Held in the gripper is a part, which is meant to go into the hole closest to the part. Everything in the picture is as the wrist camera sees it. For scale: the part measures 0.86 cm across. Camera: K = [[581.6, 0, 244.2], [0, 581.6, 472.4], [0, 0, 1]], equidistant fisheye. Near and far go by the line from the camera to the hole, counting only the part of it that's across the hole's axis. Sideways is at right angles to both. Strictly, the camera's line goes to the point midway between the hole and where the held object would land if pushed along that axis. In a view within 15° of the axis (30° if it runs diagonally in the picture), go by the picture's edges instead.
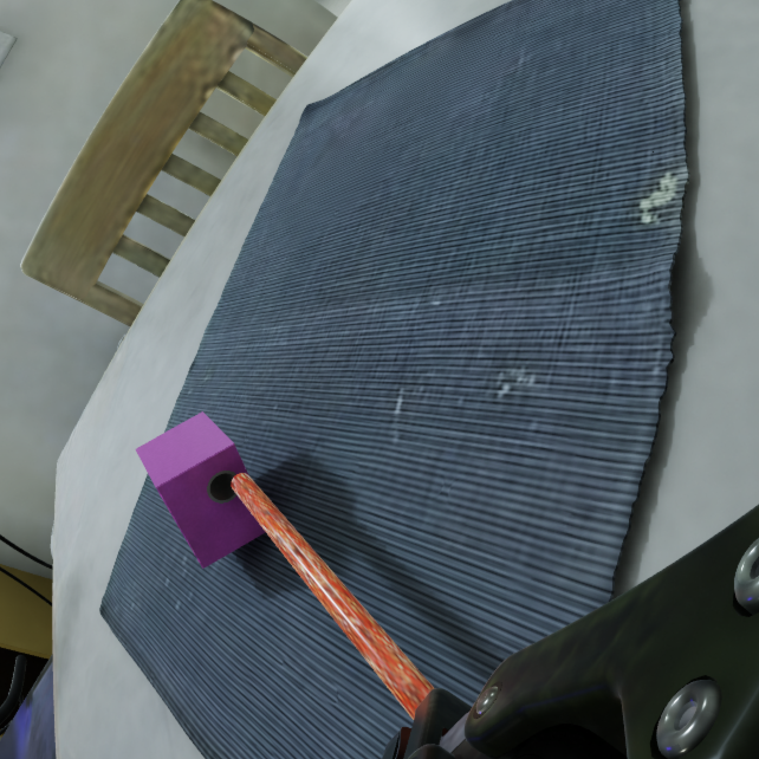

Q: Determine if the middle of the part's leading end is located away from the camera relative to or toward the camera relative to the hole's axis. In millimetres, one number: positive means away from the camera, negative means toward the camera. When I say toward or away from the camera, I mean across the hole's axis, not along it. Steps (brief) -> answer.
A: Leading end at [240, 482], hole at [224, 487]
Gap along the axis ≈ 10.0 mm
Pushed straight in, it lands at [232, 472]
Its miss has a component of 5.5 px toward the camera
Scale that way ≈ 2.04 px/mm
Offset = 5.5 / 2.04 = 2.7 mm
Answer: -2.7
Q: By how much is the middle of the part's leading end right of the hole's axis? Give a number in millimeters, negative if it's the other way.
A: +6.5
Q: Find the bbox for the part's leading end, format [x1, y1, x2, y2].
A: [230, 472, 250, 492]
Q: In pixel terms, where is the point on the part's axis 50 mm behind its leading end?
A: [290, 543]
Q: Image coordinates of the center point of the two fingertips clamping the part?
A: [446, 732]
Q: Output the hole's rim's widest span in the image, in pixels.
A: 29 px
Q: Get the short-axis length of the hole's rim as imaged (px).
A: 25 px
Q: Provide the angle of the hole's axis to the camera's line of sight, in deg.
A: 31°
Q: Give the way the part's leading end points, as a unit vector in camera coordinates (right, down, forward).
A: [-0.34, -0.39, 0.86]
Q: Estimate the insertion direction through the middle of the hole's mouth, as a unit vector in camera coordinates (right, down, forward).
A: [-0.35, -0.38, 0.85]
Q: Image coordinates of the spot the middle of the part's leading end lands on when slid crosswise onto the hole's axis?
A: [232, 496]
